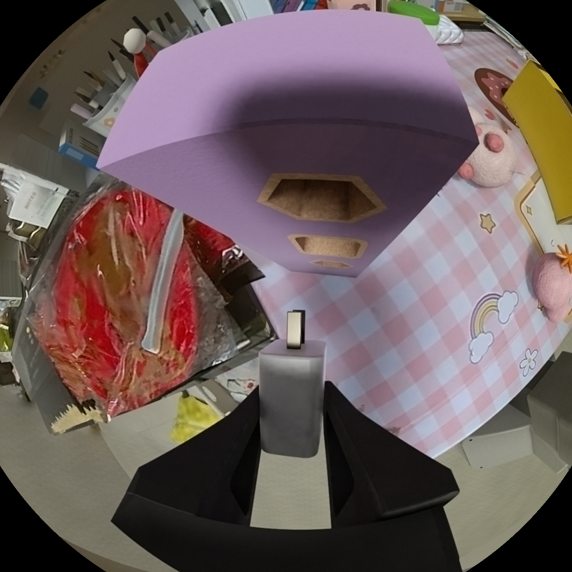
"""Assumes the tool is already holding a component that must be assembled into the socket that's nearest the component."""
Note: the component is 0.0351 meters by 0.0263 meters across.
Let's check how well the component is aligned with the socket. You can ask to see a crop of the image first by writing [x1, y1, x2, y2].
[180, 180, 500, 500]
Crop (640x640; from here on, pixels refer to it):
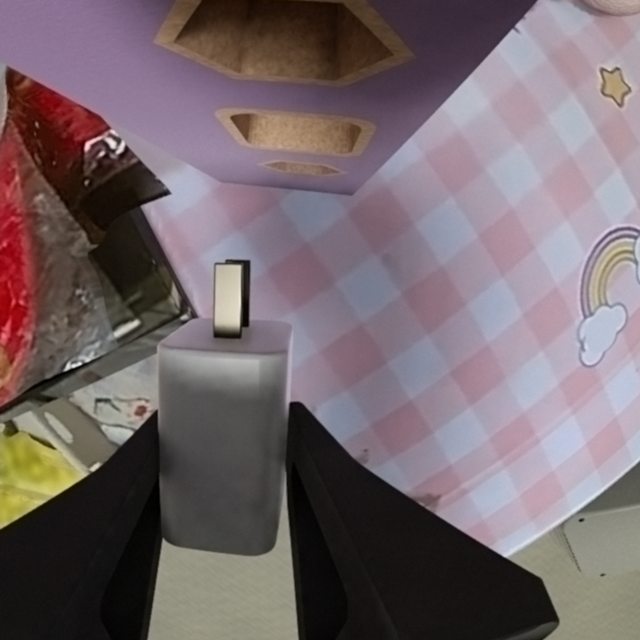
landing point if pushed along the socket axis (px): [248, 127]
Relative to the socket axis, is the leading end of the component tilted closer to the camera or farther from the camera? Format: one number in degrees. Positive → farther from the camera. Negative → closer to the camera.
1
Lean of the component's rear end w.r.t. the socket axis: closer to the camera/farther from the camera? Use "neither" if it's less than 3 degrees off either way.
neither
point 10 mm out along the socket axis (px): [293, 179]
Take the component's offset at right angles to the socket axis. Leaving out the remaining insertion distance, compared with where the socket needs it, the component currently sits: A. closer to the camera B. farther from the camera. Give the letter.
A
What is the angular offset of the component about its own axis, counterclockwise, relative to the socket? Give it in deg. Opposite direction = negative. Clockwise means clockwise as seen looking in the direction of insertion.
0
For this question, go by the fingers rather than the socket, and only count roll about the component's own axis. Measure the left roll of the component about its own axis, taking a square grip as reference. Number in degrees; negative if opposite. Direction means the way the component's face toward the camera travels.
9
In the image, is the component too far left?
Yes
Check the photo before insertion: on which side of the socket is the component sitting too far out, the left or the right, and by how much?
The left, 11 mm
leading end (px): [233, 261]
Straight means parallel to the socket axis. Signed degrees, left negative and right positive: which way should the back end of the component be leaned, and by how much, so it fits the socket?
-6°
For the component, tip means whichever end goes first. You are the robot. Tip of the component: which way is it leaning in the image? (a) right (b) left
b
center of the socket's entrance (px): [297, 136]
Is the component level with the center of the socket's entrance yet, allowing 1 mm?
no
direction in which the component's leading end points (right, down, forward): [0.01, -1.00, 0.05]
